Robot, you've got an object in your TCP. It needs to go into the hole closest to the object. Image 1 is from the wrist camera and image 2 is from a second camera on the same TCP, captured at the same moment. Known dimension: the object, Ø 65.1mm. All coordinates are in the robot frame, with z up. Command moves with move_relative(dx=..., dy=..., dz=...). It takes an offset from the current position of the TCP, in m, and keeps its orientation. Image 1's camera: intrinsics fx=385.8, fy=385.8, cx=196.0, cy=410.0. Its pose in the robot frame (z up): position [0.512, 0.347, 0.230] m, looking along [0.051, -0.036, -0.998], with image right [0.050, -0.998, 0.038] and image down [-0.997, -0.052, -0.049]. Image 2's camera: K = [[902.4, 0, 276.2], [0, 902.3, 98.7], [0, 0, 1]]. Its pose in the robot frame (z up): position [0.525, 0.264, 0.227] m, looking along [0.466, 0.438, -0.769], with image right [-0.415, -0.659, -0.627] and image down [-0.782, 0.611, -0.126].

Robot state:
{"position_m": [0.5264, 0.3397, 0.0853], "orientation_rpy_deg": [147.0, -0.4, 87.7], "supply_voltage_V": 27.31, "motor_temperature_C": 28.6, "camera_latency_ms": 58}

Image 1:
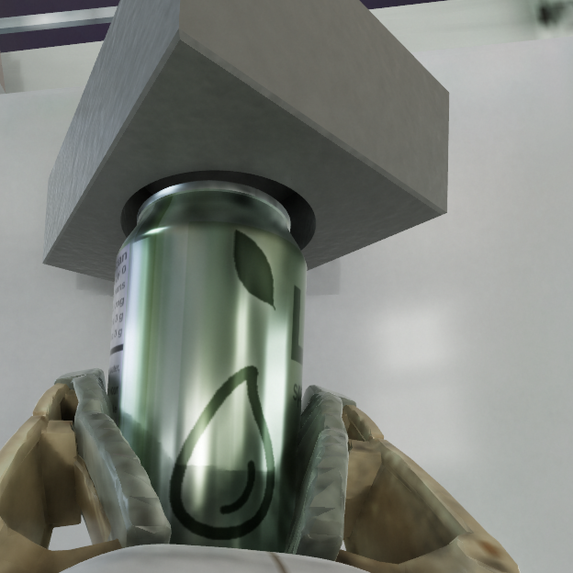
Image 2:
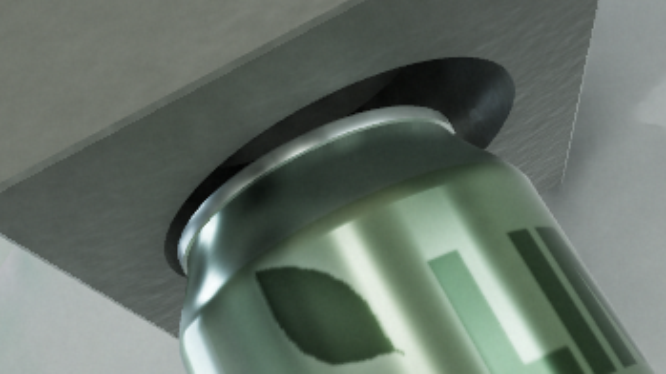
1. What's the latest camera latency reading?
58 ms

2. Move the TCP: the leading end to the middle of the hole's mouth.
move_relative(dx=0.0021, dy=-0.0020, dz=-0.0082)
